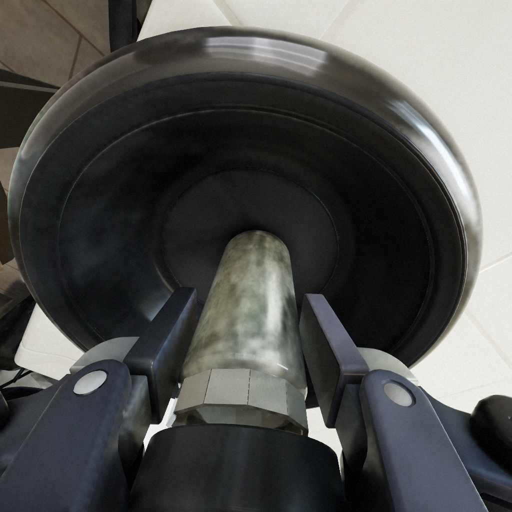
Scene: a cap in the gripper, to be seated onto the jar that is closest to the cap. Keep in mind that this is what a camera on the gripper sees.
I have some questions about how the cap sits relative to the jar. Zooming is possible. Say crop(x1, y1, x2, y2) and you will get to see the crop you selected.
crop(50, 232, 330, 512)
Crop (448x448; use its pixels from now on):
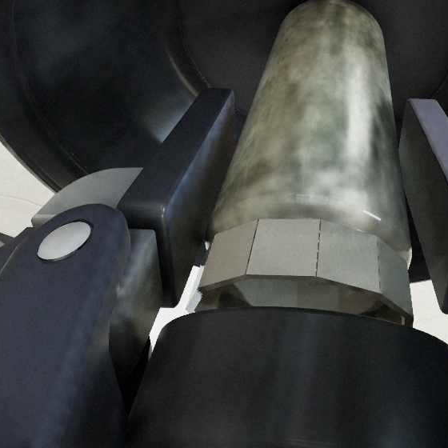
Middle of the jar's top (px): (300, 324)
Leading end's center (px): (308, 353)
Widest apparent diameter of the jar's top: 227 px
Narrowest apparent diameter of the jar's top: 83 px
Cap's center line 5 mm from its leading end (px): (304, 401)
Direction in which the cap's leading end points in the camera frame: [0.06, -0.59, 0.81]
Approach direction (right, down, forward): [0.06, -0.55, 0.84]
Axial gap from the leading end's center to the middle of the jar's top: 0.0042 m
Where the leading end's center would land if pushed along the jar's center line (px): (311, 318)
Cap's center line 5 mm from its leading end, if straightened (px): (304, 401)
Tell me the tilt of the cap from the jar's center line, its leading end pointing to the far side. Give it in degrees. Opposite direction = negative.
-3
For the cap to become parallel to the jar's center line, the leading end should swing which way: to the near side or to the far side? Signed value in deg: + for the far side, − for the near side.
3
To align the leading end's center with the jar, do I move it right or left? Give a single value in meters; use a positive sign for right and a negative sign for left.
-0.0018
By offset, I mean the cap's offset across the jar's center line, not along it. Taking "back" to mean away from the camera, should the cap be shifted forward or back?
back
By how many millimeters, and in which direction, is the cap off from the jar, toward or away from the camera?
3.2 mm toward the camera
